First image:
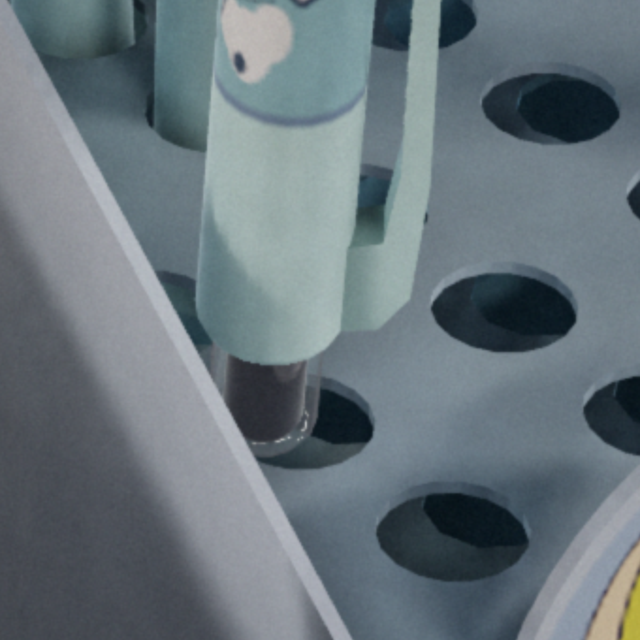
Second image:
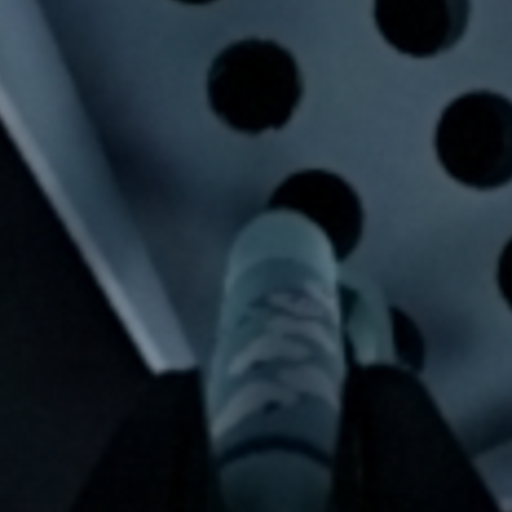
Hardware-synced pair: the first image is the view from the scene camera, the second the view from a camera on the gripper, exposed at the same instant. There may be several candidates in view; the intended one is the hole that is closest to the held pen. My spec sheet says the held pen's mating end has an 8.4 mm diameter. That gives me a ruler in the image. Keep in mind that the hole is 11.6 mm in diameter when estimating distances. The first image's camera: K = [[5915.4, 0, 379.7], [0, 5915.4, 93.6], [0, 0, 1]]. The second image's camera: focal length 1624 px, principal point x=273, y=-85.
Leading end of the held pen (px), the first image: x=261, y=427
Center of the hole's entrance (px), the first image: x=299, y=422
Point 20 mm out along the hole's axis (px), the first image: x=304, y=217
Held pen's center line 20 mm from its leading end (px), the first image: x=276, y=240
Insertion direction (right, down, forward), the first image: [-0.03, 0.80, 0.60]
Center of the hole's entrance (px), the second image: x=314, y=219
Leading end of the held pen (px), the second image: x=282, y=240
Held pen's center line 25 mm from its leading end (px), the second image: x=280, y=289
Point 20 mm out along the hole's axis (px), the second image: x=316, y=233
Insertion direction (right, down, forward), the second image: [0.02, 0.11, 0.99]
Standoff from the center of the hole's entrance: 2 mm
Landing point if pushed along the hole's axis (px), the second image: x=282, y=238
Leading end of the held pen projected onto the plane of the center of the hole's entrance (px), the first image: x=260, y=449

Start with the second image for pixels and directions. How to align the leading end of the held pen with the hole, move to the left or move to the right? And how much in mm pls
4 mm right

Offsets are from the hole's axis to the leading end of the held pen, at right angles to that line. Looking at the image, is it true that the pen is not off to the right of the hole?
Yes

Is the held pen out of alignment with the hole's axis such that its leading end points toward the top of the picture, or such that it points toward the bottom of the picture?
Up

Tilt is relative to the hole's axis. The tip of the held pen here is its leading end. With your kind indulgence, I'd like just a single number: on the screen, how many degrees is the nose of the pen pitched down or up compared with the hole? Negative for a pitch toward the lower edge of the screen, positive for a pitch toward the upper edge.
+6.5°

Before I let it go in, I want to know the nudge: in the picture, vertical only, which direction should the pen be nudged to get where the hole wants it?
Up

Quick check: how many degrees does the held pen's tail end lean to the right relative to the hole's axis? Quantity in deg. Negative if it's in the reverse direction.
0.3

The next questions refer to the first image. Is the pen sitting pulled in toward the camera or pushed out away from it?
Pulled in toward the camera, 3 mm.

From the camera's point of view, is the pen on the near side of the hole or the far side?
The near side.
